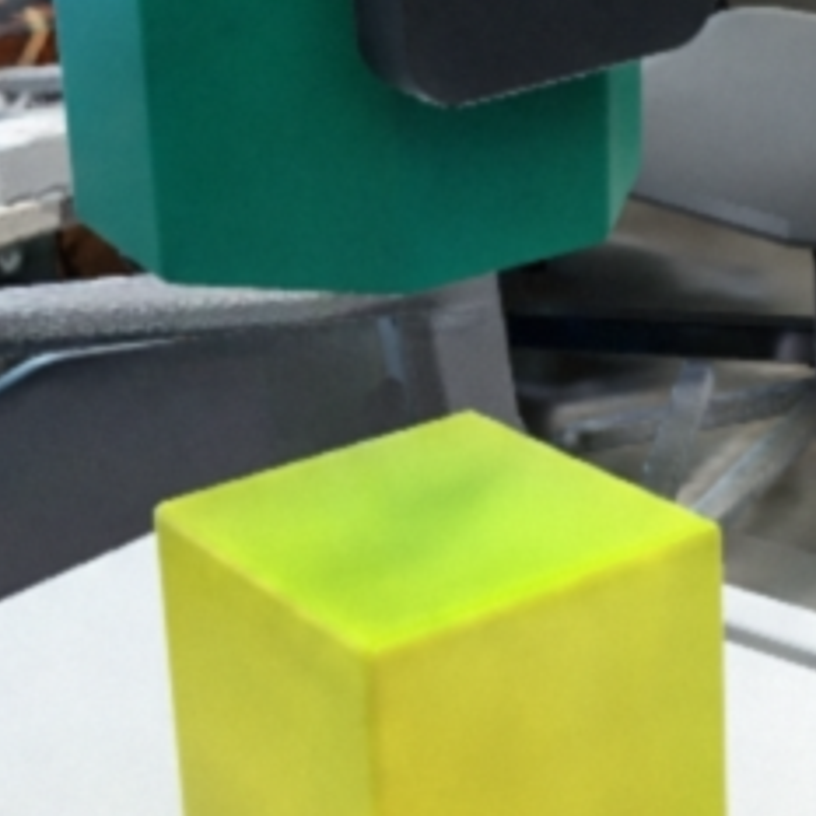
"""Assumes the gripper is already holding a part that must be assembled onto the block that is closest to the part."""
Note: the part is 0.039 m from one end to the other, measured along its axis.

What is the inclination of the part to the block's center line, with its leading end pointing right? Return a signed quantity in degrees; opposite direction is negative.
-1
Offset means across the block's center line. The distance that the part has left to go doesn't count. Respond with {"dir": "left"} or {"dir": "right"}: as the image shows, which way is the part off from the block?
{"dir": "left"}
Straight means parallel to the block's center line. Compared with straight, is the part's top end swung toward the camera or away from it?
The top end is swung toward the camera.
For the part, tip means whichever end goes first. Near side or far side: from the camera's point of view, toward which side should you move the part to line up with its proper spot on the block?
Near side
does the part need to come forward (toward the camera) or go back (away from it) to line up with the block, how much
forward, 6 mm
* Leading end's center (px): (365, 196)
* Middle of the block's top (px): (427, 511)
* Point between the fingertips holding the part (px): (396, 4)
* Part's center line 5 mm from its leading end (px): (361, 129)
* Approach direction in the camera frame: [0.07, 0.97, 0.23]
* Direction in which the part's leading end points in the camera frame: [0.05, 0.95, 0.30]
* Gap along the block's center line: 22 mm
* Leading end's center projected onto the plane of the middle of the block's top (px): (383, 482)
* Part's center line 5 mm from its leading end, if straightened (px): (360, 128)
